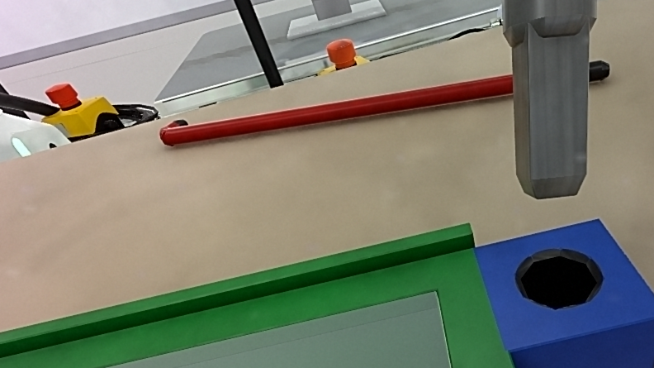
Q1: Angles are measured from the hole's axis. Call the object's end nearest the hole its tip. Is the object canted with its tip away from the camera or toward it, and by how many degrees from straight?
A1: Tip toward the camera, 25°
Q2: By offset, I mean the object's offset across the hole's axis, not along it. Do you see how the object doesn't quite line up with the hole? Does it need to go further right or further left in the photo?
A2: It needs to go further right.
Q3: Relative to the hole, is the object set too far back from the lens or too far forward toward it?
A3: Too far forward toward the lens, 5 mm.
